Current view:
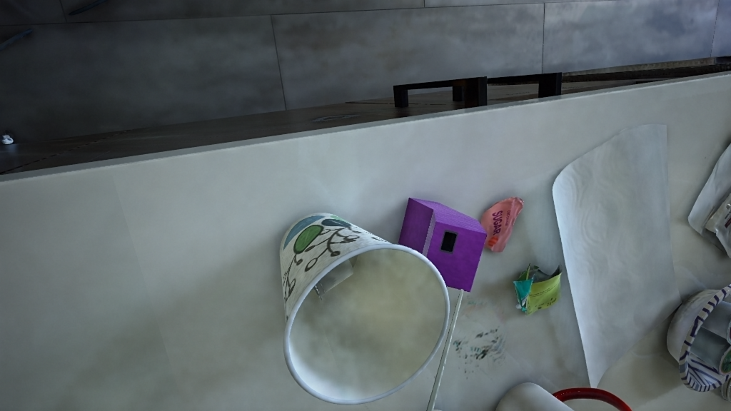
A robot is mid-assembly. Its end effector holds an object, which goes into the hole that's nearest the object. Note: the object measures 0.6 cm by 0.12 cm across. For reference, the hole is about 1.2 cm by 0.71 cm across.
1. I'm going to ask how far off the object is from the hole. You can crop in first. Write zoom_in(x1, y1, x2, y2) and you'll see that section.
zoom_in(400, 200, 550, 350)
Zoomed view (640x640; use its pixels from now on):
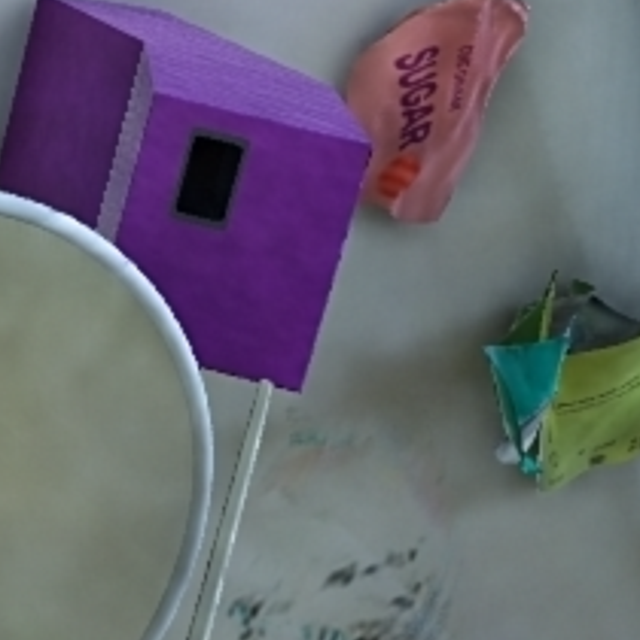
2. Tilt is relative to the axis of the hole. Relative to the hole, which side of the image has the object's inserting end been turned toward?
Right
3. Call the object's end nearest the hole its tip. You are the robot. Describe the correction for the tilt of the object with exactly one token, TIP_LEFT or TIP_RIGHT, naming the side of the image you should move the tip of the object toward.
TIP_LEFT
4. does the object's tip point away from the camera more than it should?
yes
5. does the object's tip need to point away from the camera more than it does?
no
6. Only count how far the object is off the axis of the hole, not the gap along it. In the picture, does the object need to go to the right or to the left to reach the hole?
It needs to go to the right.
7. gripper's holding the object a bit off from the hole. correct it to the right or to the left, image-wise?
to the right
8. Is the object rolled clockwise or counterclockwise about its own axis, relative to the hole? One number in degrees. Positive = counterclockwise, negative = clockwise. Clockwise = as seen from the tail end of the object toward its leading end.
4
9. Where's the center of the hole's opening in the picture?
(209, 178)
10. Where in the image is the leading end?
(262, 402)
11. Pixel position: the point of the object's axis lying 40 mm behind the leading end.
(212, 587)
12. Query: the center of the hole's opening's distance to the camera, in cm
24.6 cm
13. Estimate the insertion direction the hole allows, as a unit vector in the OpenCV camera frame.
[0.14, -0.17, 0.98]
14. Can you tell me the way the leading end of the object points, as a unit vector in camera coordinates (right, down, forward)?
[0.33, -0.14, 0.93]
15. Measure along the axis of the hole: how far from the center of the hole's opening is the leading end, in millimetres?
79.0 mm
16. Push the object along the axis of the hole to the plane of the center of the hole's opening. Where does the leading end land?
(204, 188)
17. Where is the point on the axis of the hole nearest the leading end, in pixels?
(269, 388)
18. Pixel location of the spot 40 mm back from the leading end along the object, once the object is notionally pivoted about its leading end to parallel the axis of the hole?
(318, 612)
